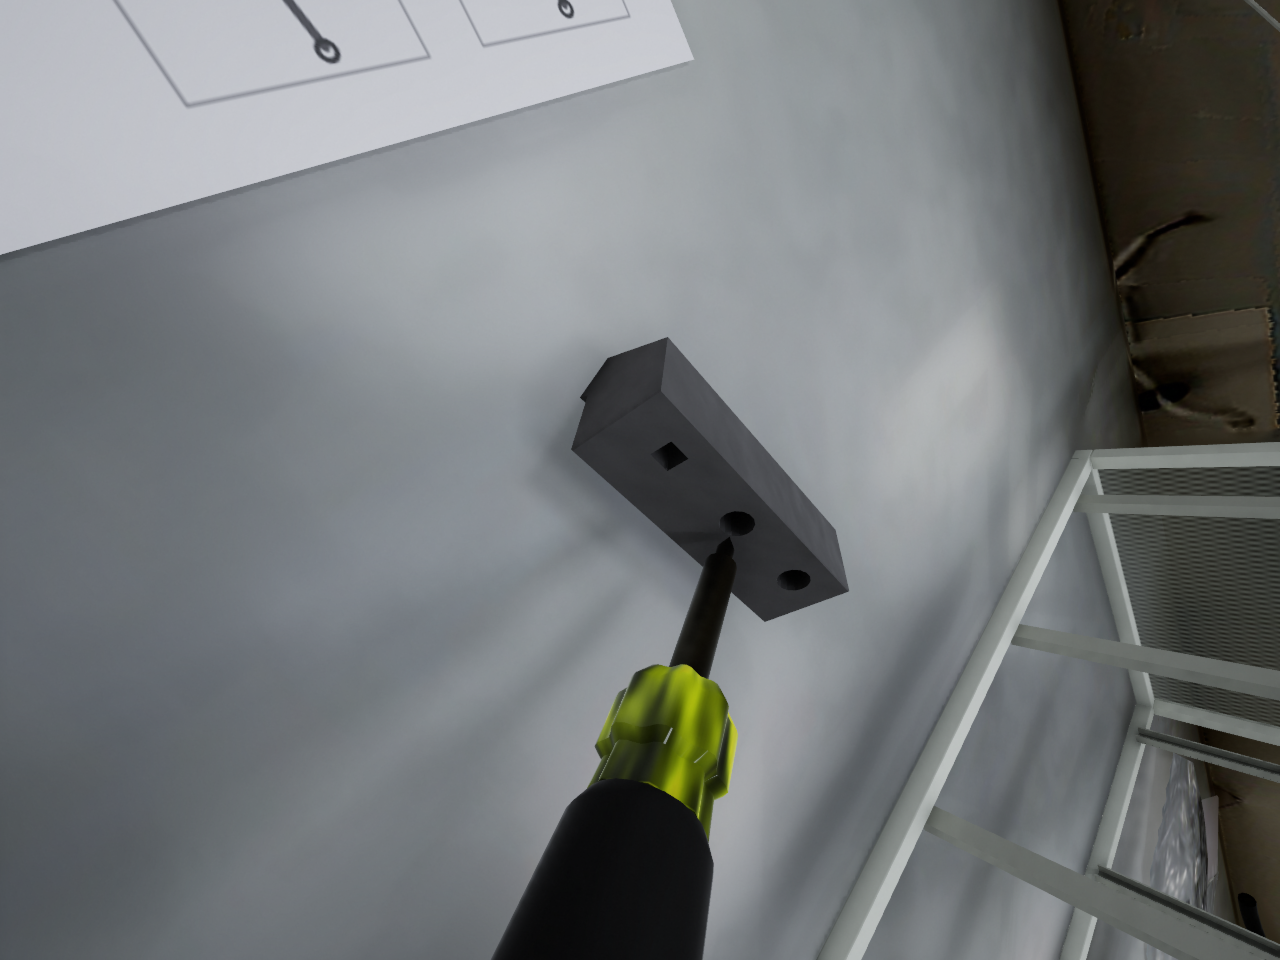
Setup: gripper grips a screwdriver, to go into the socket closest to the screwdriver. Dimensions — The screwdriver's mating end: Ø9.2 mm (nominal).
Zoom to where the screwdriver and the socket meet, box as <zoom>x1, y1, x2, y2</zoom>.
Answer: <zoom>660, 490, 830, 660</zoom>
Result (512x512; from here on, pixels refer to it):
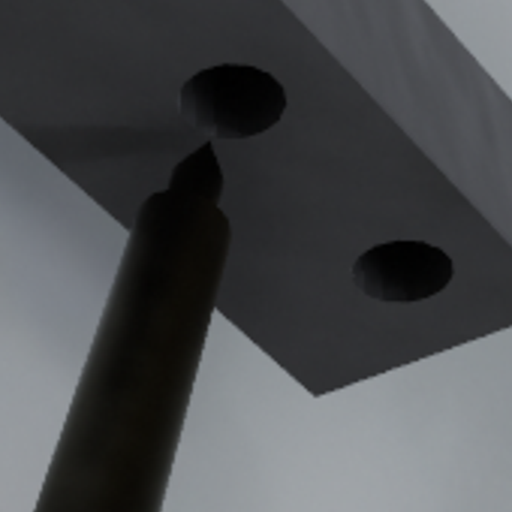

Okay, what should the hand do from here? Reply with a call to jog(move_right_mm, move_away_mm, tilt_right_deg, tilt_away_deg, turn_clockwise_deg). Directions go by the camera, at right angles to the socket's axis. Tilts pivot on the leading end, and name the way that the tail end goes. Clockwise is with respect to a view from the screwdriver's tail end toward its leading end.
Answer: jog(2.3, -4.9, 10, 13, 0)

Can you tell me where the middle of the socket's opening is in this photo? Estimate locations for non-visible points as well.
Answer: (231, 102)

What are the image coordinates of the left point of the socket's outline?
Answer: (177, 103)

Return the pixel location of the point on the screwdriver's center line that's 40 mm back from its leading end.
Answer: (126, 414)

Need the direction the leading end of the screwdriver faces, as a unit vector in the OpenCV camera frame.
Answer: [0.30, -0.47, 0.83]

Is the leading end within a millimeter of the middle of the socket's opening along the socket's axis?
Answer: yes

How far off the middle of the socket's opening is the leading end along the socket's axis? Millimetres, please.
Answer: 0.5 mm

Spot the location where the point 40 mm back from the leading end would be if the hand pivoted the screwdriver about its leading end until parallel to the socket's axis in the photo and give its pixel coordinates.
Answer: (219, 496)

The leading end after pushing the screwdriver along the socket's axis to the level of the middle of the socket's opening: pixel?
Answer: (209, 136)
